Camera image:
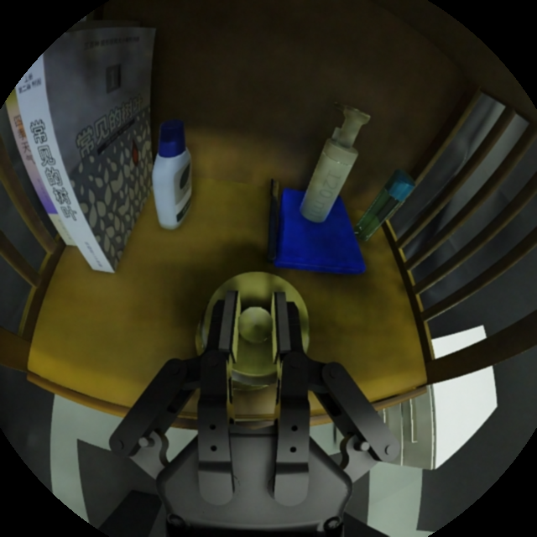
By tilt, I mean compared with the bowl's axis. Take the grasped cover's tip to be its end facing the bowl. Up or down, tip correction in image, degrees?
Down 19.7°

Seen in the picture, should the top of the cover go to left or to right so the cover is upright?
right

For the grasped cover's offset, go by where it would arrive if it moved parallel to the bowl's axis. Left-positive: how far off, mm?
3.5 mm

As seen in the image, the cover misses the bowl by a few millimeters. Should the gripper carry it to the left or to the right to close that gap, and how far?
To the right, 3.5 mm

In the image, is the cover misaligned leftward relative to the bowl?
Yes

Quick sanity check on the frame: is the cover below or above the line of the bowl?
Below

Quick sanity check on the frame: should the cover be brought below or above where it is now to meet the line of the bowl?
Above

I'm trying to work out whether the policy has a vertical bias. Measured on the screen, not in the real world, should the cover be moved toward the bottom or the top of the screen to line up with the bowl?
Top
